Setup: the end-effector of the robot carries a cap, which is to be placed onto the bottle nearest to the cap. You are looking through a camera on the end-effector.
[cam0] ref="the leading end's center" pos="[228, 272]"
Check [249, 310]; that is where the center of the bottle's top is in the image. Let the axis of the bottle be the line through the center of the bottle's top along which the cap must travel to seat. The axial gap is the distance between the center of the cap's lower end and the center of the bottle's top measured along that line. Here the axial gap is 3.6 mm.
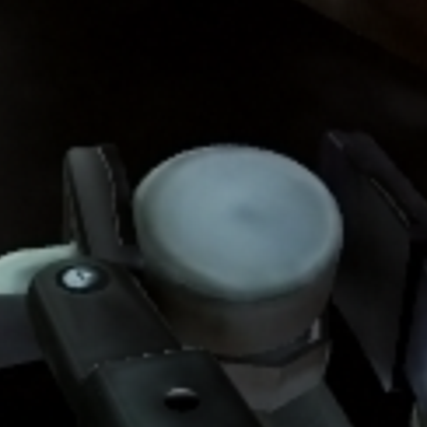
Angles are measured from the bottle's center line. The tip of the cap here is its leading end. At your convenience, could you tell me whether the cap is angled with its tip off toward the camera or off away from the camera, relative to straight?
Away

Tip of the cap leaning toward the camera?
No

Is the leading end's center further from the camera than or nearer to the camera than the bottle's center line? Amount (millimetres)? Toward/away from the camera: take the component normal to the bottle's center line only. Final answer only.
further, 3.2 mm

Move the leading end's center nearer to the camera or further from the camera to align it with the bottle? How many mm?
nearer, 3.2 mm

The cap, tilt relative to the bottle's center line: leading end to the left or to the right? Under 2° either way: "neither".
neither

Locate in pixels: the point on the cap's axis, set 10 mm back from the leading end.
[235, 224]

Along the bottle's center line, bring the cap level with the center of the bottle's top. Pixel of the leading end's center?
[224, 291]
